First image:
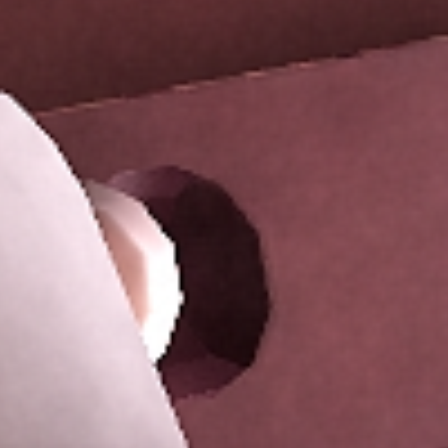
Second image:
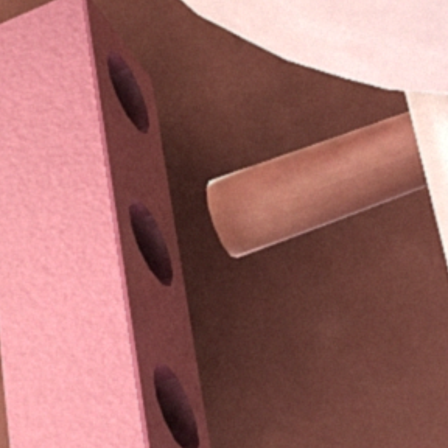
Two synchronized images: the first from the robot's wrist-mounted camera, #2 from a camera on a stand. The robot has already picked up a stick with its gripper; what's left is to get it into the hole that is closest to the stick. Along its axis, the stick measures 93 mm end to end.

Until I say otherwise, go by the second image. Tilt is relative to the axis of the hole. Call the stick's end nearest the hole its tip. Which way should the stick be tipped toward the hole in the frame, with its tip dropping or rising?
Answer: dropping

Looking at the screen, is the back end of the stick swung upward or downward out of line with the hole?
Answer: downward

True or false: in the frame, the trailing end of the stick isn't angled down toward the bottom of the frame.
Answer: False

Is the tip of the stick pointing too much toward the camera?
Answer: No

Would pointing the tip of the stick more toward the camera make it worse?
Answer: No

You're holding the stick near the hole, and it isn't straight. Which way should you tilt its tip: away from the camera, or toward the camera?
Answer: toward

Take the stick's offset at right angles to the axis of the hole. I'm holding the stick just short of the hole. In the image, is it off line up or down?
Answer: down

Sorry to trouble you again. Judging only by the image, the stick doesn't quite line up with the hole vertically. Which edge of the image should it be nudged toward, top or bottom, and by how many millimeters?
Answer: Top, 0.7 mm
